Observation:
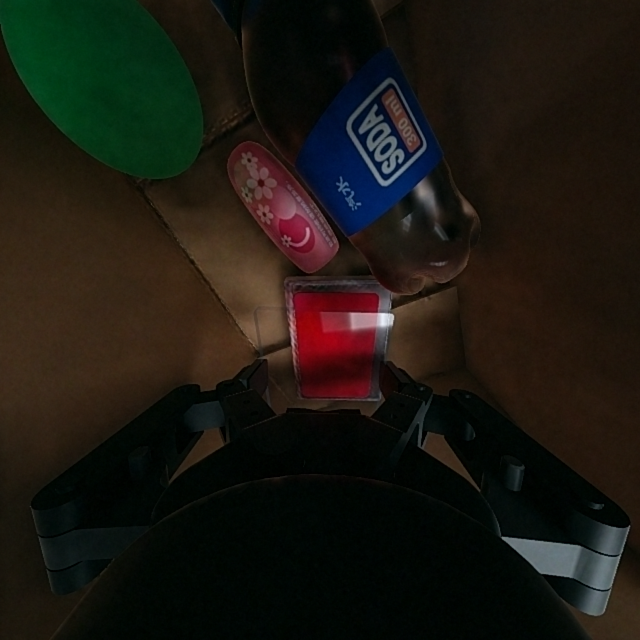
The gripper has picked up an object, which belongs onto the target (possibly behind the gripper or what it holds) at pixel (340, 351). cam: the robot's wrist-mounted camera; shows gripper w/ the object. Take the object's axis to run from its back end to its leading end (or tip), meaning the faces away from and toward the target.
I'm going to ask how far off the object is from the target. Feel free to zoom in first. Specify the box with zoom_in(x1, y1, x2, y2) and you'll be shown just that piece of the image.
zoom_in(180, 270, 450, 540)
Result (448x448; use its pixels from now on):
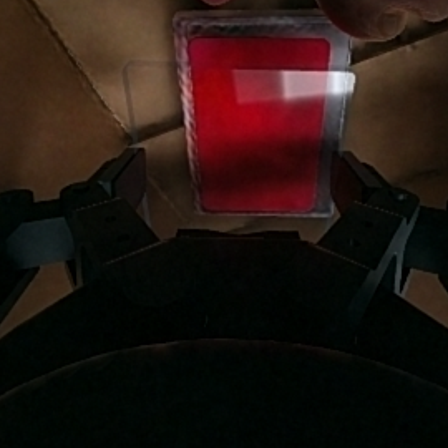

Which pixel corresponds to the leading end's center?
[239, 192]

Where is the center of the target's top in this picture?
[265, 135]

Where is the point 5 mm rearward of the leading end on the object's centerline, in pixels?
[239, 201]

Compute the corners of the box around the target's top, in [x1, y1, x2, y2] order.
[180, 23, 358, 215]

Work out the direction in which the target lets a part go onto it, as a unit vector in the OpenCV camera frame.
[0.03, -0.47, 0.88]

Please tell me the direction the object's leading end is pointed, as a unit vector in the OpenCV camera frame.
[0.02, -0.46, 0.89]

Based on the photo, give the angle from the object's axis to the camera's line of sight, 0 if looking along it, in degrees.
46°

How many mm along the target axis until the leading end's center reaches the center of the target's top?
34 mm

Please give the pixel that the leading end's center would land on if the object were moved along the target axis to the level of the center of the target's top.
[240, 145]

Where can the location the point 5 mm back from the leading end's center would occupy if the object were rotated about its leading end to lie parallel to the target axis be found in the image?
[239, 201]

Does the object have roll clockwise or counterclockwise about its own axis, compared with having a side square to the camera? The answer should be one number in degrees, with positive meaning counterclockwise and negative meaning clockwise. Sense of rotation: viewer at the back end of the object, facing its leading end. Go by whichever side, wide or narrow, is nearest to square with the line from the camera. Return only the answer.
-1

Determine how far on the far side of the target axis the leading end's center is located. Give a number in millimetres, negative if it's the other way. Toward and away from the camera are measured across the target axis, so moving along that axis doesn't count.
6

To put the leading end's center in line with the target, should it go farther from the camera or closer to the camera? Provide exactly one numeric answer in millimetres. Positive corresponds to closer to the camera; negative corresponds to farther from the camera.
6

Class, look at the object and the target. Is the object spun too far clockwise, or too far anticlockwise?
clockwise

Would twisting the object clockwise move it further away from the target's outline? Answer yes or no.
Yes

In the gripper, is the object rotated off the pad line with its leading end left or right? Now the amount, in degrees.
Hard to tell from this view: probably between 10° left and 21° right. I'd look again from closer, or from another side.

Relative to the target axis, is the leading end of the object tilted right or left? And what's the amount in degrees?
0°
